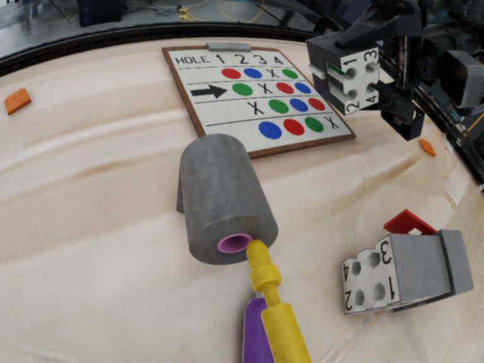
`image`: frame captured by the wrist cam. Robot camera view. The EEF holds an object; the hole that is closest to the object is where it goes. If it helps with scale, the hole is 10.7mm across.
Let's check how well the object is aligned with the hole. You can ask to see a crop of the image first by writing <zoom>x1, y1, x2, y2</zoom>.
<zoom>170, 200, 330, 360</zoom>
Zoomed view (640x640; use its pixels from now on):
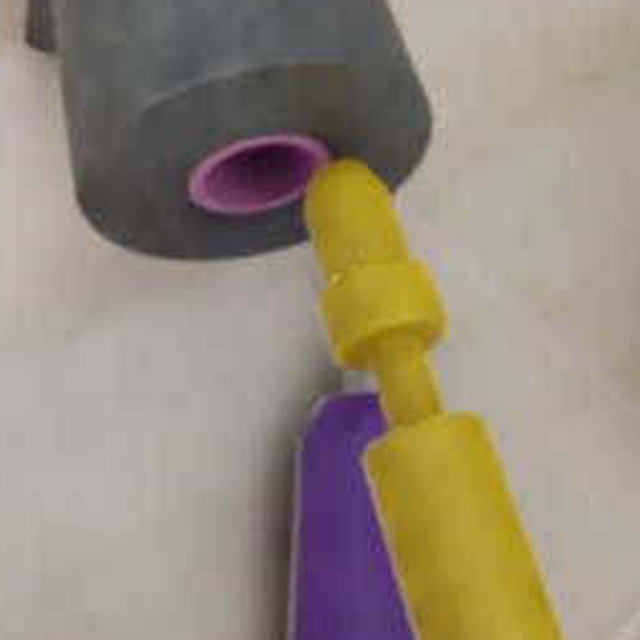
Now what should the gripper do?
Tilt the object's back end 5 deg farther from the camera, pivoting on its leading end. Shift the object 7 mm left and 1 mm farther from the camera. Then guide it straight in.
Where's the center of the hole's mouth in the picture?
(259, 176)
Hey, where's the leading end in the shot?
(336, 175)
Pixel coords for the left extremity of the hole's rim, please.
(203, 192)
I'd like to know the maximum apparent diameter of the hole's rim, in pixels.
117 px
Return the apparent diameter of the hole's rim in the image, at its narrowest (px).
58 px
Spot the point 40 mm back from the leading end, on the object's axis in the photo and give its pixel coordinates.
(479, 612)
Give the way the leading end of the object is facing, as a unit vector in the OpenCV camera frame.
[-0.22, -0.63, 0.75]
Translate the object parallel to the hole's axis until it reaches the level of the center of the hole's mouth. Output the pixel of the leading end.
(328, 151)
